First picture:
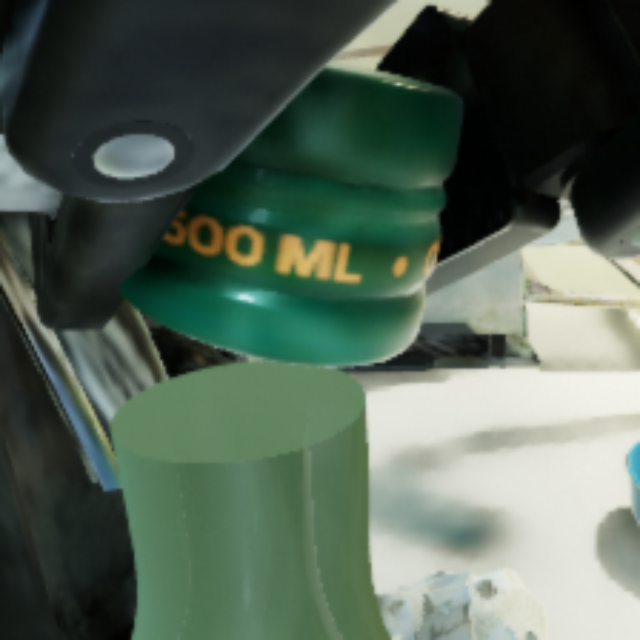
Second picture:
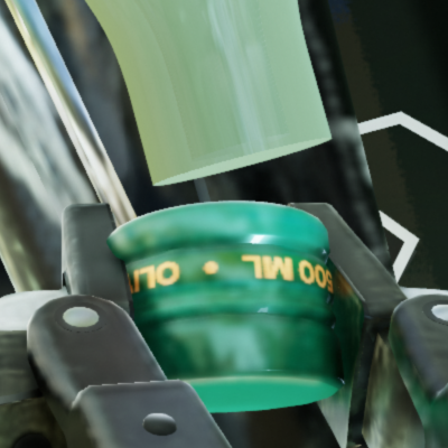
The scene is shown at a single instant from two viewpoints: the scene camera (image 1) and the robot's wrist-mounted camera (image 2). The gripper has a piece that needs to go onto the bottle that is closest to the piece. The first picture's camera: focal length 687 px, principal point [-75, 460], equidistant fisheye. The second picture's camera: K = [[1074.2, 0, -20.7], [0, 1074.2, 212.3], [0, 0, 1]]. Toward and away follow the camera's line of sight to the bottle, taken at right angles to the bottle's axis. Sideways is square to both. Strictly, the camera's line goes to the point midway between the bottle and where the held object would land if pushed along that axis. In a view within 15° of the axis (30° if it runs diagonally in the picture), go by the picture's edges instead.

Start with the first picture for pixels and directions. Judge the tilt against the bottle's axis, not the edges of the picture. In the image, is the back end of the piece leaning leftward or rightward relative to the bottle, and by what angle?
Rightward, 17.9°

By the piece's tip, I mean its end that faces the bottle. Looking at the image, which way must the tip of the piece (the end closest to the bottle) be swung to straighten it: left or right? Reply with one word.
right

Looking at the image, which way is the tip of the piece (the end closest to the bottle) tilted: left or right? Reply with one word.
left

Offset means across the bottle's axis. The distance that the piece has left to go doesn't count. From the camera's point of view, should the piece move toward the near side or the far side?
Toward the near side.

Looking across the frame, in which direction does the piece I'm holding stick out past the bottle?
To the right.

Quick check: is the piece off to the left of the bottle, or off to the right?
It's off to the right.

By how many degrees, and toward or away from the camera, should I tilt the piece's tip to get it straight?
9.3 degrees, toward the camera.

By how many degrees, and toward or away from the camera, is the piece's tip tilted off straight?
9.3 degrees, away from the camera.
